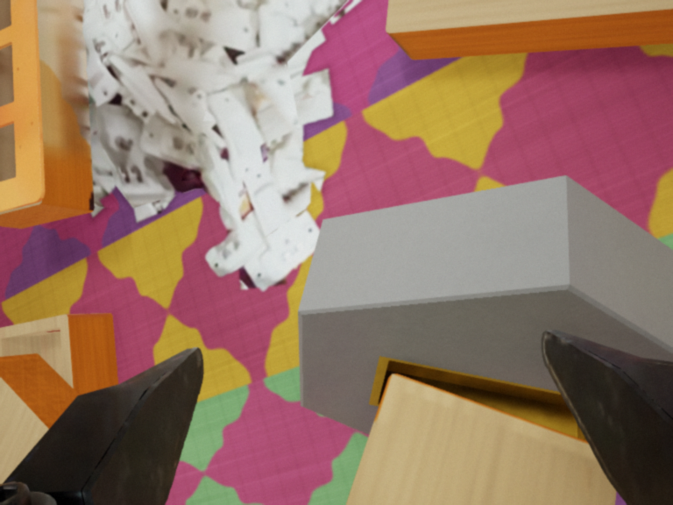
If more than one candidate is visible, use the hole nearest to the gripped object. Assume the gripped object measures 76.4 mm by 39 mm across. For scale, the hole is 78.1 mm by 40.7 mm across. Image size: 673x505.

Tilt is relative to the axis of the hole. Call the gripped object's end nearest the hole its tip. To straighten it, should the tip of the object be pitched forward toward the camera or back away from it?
The tip should be pitched back away from the camera.
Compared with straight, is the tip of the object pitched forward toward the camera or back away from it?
The tip is pitched forward toward the camera.
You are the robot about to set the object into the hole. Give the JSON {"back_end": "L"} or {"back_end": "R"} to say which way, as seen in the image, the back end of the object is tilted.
{"back_end": "L"}
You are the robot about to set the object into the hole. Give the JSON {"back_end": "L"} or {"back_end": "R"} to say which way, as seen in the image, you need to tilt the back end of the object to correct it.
{"back_end": "R"}
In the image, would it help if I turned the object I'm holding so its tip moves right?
No
